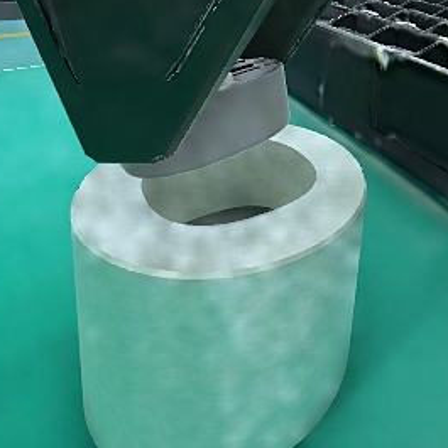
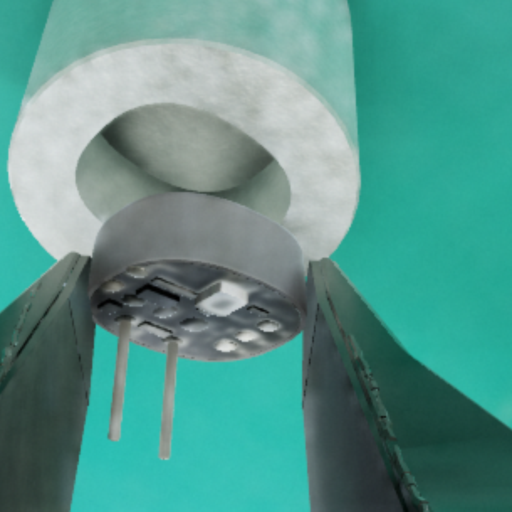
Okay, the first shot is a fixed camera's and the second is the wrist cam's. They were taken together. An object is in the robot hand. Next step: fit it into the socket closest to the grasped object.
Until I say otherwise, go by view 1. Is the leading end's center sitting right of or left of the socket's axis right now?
Left
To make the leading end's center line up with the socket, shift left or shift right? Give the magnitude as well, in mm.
Right, 3.8 mm
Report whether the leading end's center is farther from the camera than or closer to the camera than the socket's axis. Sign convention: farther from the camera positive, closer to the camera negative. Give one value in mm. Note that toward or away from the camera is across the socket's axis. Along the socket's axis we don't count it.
-1.0
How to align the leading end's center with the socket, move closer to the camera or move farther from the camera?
Farther
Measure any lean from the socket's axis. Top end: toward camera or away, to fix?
toward
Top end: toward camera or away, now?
away
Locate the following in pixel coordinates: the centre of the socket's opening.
[233, 174]
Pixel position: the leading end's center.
[210, 140]
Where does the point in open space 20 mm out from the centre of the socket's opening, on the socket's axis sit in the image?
[237, 66]
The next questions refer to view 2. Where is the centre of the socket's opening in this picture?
[183, 188]
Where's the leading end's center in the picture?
[200, 243]
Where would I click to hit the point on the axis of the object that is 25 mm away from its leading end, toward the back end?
[188, 426]
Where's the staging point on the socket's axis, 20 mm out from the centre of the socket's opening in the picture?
[170, 297]
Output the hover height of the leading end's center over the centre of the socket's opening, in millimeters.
7.4 mm
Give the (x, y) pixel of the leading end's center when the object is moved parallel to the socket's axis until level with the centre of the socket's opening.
[203, 205]
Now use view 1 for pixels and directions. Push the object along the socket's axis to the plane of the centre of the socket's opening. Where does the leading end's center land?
[210, 179]
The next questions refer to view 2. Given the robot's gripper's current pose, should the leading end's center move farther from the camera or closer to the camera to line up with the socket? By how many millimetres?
Closer, 2.6 mm
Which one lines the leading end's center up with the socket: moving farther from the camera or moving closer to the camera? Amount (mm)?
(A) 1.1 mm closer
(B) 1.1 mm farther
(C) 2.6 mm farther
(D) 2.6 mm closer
D
